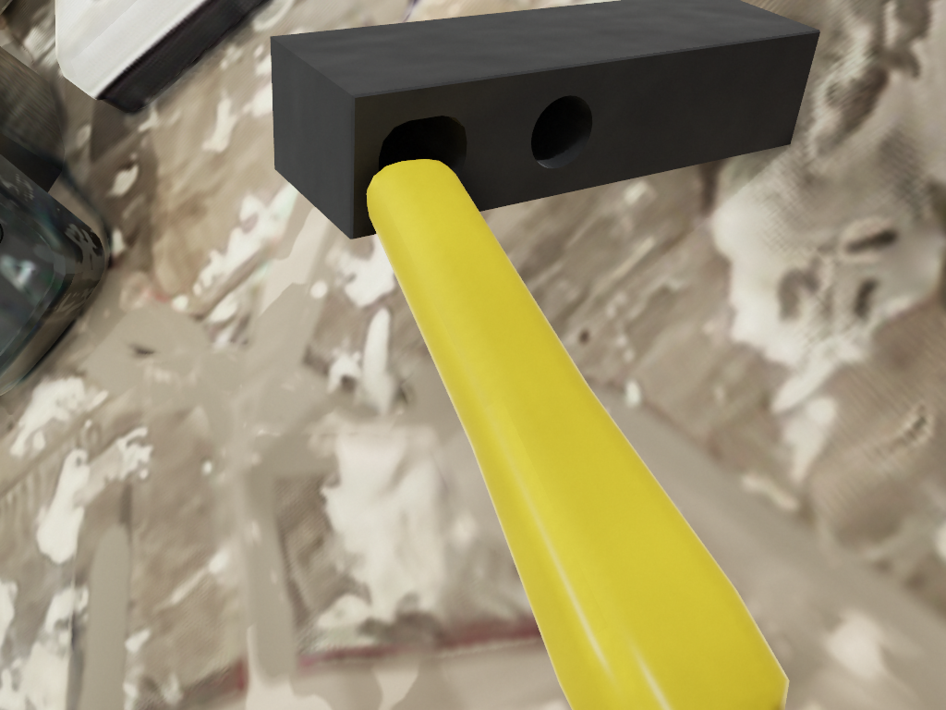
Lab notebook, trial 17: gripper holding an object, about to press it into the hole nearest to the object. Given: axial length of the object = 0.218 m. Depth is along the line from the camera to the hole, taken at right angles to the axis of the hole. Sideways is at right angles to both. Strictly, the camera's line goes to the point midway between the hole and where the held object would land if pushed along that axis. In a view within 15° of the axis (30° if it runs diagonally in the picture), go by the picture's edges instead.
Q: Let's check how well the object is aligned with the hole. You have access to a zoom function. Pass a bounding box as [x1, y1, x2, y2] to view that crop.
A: [280, 50, 760, 530]
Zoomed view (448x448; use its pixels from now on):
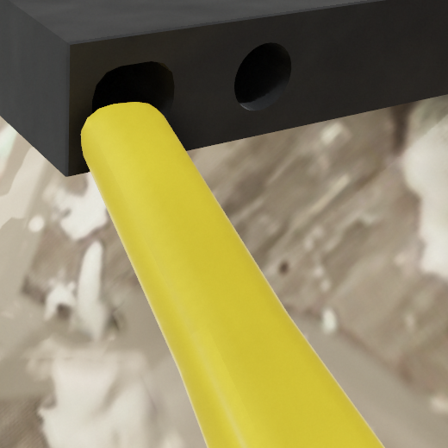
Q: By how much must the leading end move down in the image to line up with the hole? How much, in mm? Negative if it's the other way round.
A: -5.2
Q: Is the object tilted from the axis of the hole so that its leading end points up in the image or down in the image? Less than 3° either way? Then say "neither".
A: up
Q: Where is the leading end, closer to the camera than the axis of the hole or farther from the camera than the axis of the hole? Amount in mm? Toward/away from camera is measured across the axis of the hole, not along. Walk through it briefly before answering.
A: Leading end at [119, 127], hole at [134, 100]
Gap along the axis ≈ 3.3 mm
Pushed straight in, it lands at [110, 120]
Its miss has a component of 7.8 px closer to the camera
Scale that way ≈ 4.55 px/mm
Offset = 7.8 / 4.55 = 1.7 mm
Answer: 1.7 mm closer
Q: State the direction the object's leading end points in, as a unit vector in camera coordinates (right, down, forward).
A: [-0.37, -0.74, 0.57]
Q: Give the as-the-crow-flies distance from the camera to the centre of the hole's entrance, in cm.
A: 16.9 cm
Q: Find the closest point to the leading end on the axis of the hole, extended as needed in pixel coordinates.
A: [143, 107]
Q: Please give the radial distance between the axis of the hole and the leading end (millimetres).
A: 5.5
